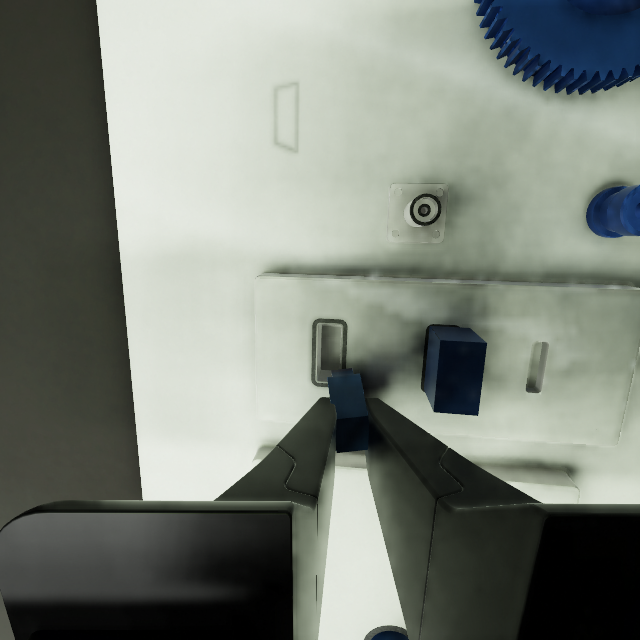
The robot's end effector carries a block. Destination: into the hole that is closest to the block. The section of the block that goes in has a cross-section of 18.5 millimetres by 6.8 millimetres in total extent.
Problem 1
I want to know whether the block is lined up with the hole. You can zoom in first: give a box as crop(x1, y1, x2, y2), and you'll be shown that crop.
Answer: crop(210, 280, 430, 500)
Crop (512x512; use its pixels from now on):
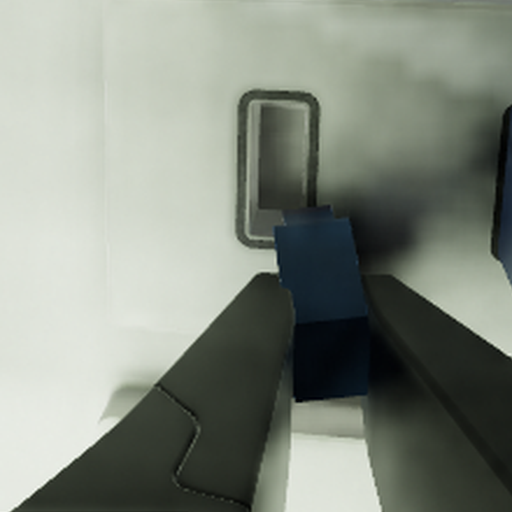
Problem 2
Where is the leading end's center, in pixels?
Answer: [313, 268]
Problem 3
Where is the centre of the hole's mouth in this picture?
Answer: [277, 171]
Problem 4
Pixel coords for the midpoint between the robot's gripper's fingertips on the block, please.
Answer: [314, 314]
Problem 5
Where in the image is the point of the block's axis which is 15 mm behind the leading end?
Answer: [322, 317]
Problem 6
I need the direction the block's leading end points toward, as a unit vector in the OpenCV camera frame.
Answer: [-0.01, -0.20, 0.98]
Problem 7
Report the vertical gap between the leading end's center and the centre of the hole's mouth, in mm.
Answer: 1.0
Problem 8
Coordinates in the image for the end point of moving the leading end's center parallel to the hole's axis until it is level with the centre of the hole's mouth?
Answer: [313, 265]
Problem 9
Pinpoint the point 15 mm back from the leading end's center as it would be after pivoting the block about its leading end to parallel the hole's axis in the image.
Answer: [308, 318]
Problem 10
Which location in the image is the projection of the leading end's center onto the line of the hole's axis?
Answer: [276, 174]
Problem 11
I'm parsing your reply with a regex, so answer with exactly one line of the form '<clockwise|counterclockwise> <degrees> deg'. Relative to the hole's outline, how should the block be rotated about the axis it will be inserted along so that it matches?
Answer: clockwise 8.2 deg
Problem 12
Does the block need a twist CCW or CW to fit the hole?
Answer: It needs an 8.2° twist CW.
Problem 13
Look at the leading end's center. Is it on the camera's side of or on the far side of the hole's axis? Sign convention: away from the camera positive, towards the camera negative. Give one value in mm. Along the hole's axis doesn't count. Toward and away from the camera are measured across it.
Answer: 12.8
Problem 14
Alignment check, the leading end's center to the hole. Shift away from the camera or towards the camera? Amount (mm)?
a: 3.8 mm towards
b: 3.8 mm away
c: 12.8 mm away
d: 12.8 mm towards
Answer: d
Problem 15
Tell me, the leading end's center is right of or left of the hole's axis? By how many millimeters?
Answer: 7.4 mm right
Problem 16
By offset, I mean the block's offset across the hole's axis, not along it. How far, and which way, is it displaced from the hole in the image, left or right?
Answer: 7.4 mm right
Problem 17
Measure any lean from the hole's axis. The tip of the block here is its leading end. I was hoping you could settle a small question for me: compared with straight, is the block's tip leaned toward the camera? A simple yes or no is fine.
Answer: No
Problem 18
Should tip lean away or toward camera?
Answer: toward
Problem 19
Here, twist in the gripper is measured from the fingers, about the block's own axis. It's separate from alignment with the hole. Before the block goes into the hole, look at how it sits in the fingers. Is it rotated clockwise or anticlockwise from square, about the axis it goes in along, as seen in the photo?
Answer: It's rotated anticlockwise from square.
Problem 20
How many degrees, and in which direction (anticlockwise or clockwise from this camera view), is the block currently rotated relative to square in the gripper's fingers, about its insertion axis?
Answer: 7.5°, anticlockwise
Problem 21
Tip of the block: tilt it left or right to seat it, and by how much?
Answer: Right by 6.7°
